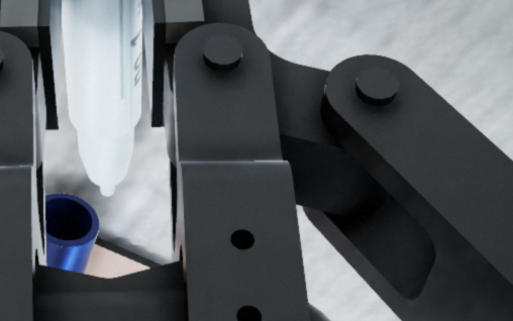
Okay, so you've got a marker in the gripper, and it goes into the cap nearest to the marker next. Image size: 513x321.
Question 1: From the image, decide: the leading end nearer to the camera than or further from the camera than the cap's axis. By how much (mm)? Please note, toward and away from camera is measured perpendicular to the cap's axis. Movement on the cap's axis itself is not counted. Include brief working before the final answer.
Leading end at (107,190), cap at (65,218)
Gap along the axis ≈ 6.0 mm
Pushed straight in, it lands at (101,209)
Its miss has a component of 19.4 px further from the camera
Scale that way ≈ 3.51 px/mm
Offset = 19.4 / 3.51 = 5.5 mm
=> 5.5 mm further

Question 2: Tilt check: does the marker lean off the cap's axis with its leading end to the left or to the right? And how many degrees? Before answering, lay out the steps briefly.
Leading end at (107,190)
50 mm back along its center line: (102,25)
If it were straight, that would be at (166,2)
The difference has a component of 54.6 px to the left
At about 5.75 px/mm, that's 54.6 / 5.75 = 9.5 mm
Its tail end leans asin(9.5 / 50) = 11° that way, so its leading end points to the right
=> 11° right

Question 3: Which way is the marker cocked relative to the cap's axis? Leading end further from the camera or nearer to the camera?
Further

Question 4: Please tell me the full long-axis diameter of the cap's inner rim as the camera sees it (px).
56

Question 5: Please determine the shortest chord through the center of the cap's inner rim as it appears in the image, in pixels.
41

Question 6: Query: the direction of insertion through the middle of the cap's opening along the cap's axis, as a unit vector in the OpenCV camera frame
[-0.20, 0.71, 0.68]

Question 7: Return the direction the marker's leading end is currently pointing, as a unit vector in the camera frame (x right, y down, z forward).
[0.03, 0.62, 0.79]

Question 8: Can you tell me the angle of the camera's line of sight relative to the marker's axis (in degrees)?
35
